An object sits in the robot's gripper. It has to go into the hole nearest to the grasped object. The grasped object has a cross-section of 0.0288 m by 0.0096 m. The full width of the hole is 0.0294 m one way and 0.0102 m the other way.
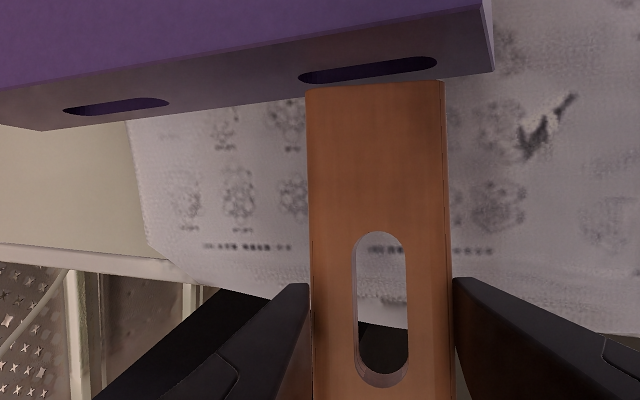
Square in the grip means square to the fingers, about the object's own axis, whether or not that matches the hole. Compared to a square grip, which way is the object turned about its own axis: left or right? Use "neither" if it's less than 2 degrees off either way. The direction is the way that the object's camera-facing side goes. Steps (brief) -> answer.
Across its leading end, its midline runs from (306, 93) to (444, 84)
Square in the fingers, that would run from (304, 90) to (442, 87)
So it's rolled about 11° left
=> left

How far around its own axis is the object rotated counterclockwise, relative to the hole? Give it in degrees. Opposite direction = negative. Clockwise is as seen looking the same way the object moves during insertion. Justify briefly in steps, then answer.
Across its leading end, its midline runs from (306, 93) to (444, 84)
Matched to the hole, that would run from (309, 96) to (444, 81)
So it's rolled about 11° clockwise
=> -11

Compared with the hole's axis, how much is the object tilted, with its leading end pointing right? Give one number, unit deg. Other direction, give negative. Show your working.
Leading end at (373, 89)
50 mm back along its center line: (381, 332)
If it were straight, that would be at (385, 332)
The difference has a component of 3.3 px left
At about 4.95 px/mm, that's 3.3 / 4.95 = 0.7 mm
Its rear end leans asin(0.7 / 50) = 1° that way, so its leading end points right
=> 1

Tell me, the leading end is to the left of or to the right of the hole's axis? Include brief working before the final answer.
Leading end at (373, 89), hole at (365, 71)
Gap along the axis ≈ 4.0 mm
Pushed straight in, it lands at (373, 70)
Its miss has a component of 7.7 px right
Scale that way ≈ 4.84 px/mm
Offset = 7.7 / 4.84 = 1.6 mm
=> right
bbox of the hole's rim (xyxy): [297, 56, 436, 83]
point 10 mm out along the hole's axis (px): (367, 118)
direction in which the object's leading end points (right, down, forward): [-0.03, -1.00, 0.04]
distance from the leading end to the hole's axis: 1.6 mm
